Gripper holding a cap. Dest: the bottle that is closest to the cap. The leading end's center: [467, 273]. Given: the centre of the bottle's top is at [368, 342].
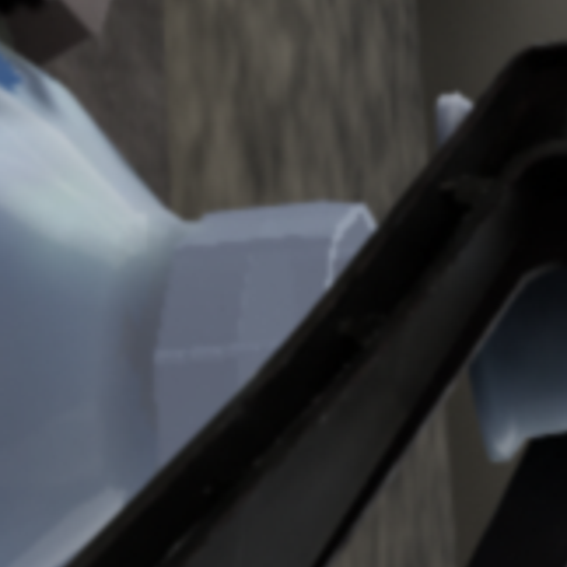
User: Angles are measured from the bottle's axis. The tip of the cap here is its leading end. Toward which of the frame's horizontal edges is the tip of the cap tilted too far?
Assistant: Toward the bottom edge
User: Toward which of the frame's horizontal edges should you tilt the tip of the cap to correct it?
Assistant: Toward the top edge
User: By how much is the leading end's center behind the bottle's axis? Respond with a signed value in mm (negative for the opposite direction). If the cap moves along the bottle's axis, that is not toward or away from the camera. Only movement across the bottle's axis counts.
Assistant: -8
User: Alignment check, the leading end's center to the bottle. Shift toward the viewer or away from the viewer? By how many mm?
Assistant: 8 mm away
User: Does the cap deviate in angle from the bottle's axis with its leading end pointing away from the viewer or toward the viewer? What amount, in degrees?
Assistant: 6° toward
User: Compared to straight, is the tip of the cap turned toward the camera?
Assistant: Yes
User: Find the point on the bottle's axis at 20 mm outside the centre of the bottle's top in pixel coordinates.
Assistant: [561, 323]
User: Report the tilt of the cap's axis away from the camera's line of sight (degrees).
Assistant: 85
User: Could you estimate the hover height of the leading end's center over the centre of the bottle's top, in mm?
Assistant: 12
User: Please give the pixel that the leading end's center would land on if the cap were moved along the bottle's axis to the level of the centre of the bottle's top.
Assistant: [344, 285]
